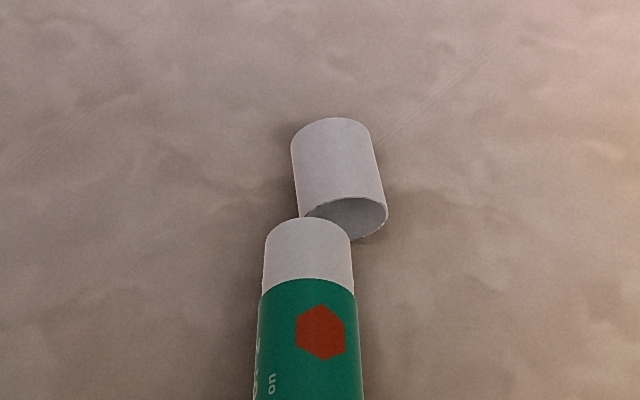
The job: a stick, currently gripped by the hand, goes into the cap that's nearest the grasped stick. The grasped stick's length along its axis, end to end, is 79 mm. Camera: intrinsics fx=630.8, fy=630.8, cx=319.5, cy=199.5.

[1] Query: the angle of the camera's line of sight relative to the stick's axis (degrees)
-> 50 deg

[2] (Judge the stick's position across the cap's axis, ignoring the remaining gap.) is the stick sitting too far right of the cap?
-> no

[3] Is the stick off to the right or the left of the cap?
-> It's off to the left.

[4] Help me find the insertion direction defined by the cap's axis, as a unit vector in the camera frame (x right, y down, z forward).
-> [-0.14, -0.83, 0.53]

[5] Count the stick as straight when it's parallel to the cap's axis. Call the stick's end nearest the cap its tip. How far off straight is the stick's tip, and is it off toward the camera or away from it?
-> 12°, away from the camera

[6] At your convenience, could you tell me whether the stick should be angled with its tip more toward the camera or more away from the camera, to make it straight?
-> Toward

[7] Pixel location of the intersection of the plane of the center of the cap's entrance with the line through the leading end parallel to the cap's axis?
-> (304, 221)

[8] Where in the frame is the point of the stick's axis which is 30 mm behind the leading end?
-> (308, 374)

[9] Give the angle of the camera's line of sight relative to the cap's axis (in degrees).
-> 60 deg

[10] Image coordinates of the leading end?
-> (307, 244)

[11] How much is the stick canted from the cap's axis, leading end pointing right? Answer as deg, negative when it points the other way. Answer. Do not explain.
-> 6

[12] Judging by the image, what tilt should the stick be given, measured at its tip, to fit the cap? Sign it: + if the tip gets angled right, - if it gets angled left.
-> -6°

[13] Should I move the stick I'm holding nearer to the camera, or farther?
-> I should move it farther.

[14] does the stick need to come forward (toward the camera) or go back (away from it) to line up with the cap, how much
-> back, 2.5 mm

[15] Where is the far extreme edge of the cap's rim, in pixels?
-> (346, 240)

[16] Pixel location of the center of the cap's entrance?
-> (344, 220)

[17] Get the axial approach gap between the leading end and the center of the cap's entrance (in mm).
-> 5.7 mm
